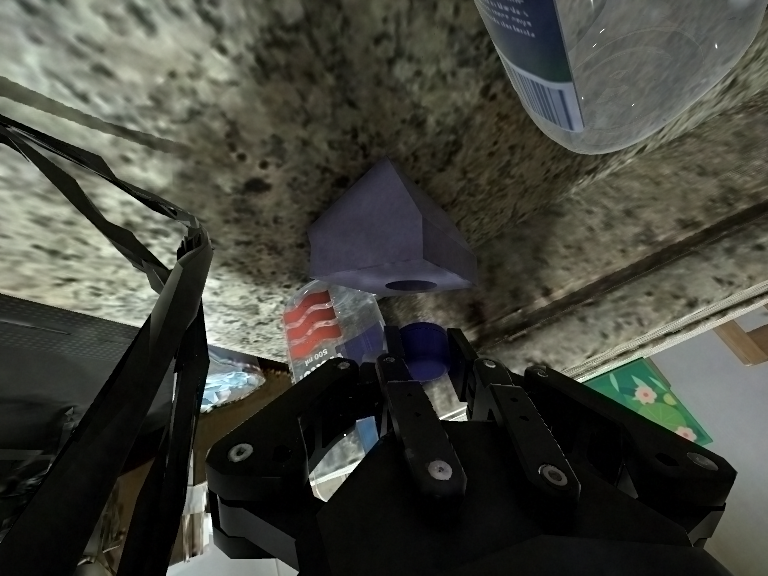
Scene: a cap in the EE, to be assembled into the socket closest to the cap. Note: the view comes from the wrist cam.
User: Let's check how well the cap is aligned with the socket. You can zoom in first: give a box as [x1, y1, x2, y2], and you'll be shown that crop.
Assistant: [340, 230, 480, 370]
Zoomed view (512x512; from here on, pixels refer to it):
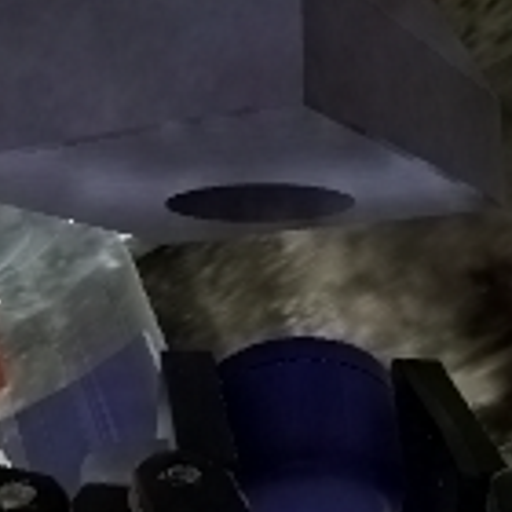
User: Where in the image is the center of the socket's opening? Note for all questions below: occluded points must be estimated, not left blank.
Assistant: (259, 204)
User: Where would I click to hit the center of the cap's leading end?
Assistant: (295, 392)
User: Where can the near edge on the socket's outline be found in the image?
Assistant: (257, 183)
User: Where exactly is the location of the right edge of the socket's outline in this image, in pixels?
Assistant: (355, 203)
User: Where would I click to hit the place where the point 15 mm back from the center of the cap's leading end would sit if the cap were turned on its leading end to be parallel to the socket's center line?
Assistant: (297, 492)
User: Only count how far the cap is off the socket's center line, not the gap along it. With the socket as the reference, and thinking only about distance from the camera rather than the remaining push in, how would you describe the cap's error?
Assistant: Closer to the camera than the target
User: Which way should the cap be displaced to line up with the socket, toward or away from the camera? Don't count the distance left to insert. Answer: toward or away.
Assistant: away
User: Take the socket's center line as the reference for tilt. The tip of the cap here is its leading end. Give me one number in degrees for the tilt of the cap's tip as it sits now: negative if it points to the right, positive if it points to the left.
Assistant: +3°
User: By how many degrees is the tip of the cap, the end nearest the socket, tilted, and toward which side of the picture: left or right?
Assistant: 3° to the left
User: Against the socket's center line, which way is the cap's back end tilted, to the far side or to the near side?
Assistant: Near side
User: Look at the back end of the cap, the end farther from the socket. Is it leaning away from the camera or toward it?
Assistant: Toward it
